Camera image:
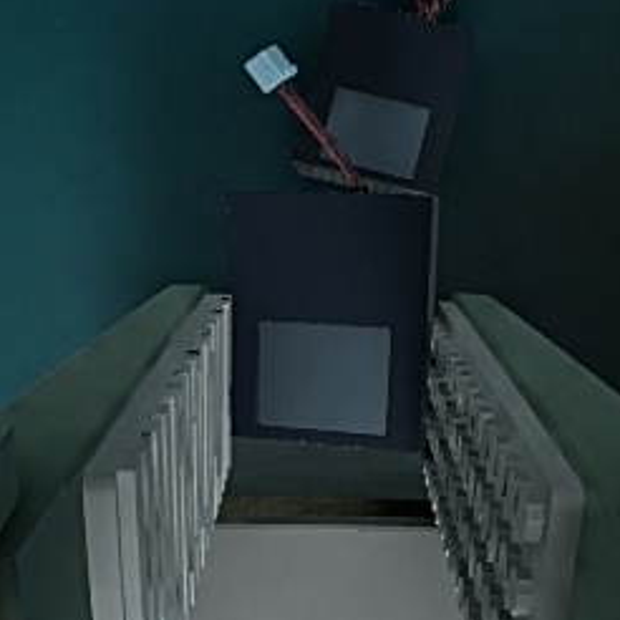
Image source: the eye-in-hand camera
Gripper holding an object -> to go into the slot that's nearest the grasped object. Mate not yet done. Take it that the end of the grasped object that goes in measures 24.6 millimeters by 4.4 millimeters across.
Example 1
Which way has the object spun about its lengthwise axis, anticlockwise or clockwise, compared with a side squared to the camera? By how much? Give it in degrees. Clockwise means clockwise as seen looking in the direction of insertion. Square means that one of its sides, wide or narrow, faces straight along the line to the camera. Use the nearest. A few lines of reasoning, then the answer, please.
Across its leading end, its midline runs from (230, 433) to (423, 450)
Square to the camera, that would run from (224, 438) to (424, 444)
So it's rolled about 16° clockwise
=> Clockwise, 16°
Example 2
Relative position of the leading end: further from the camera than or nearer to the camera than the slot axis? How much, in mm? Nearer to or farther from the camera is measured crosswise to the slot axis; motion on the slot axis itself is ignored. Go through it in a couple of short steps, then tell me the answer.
Leading end at (324, 440), slot at (327, 506)
Gap along the axis ≈ 10.3 mm
Pushed straight in, it lands at (323, 521)
Its miss has a component of 14.4 px nearer to the camera
Scale that way ≈ 1.86 px/mm
Offset = 14.4 / 1.86 = 7.7 mm
=> Nearer, 7.7 mm
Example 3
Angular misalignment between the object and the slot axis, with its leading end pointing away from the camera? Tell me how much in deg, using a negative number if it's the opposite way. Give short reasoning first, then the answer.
If it were straight, the object would be seen about 80° from end-on
It's seen about 79° from end-on
Its rear end leans 80 - 79 = 1° nearer to the camera, so its leading end points further from the camera
=> +1
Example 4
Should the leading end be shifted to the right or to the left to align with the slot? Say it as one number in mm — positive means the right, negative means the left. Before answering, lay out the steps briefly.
Leading end at (324, 440), slot at (327, 506)
Gap along the axis ≈ 10.3 mm
Pushed straight in, it lands at (323, 521)
Its miss has a component of 3.5 px to the left
Scale that way ≈ 7.75 px/mm
Offset = 3.5 / 7.75 = 0.5 mm
=> +0.5
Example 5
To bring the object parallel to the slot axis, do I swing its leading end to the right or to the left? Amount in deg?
Right, 1°
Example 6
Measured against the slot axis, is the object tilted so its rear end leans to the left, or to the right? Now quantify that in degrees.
Right, 1°
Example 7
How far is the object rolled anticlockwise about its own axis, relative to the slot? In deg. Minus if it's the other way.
-16
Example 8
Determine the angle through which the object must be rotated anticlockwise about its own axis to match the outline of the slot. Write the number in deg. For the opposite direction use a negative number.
+16
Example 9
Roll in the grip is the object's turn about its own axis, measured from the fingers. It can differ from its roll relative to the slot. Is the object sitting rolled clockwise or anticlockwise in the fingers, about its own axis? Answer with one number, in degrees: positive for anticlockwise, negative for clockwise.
-16
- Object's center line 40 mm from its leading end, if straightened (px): (329, 115)
